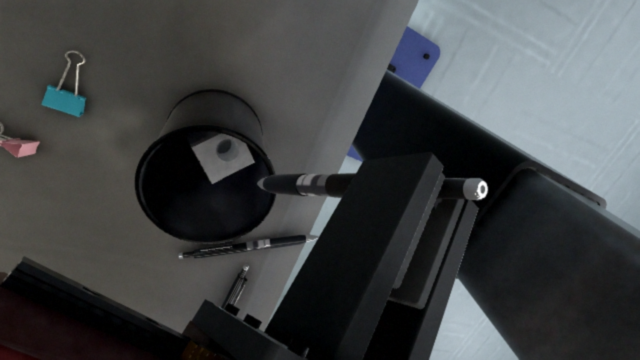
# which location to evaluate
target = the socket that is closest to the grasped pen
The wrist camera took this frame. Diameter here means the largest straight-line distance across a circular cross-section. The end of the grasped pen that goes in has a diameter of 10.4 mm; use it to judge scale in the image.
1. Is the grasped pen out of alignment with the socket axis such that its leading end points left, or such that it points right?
left
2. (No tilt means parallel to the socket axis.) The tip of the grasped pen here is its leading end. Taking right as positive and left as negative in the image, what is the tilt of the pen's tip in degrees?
-11.0°
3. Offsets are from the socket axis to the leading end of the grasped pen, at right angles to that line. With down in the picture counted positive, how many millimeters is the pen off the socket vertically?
10.9 mm
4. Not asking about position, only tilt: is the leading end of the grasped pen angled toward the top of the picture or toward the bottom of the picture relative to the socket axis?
down
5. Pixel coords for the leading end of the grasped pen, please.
(259, 183)
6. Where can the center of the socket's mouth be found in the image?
(227, 150)
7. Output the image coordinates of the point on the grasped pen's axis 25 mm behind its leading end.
(278, 184)
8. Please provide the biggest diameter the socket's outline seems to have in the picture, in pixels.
23
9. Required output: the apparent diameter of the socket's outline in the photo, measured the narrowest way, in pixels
22
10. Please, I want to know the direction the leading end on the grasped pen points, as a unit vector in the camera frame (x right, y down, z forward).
[-0.56, 0.00, 0.83]
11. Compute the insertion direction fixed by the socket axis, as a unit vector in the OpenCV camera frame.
[-0.40, -0.26, 0.88]
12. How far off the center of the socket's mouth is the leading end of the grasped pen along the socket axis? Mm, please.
Unclear from nearly end-on: roughly 42 to 69 mm. A side view would settle it.
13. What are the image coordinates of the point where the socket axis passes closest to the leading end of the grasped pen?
(244, 167)
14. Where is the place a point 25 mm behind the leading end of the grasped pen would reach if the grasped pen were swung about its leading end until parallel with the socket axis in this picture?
(271, 196)
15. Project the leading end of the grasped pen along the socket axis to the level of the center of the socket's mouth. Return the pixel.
(240, 164)
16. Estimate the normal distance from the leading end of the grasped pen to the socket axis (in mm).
13.6
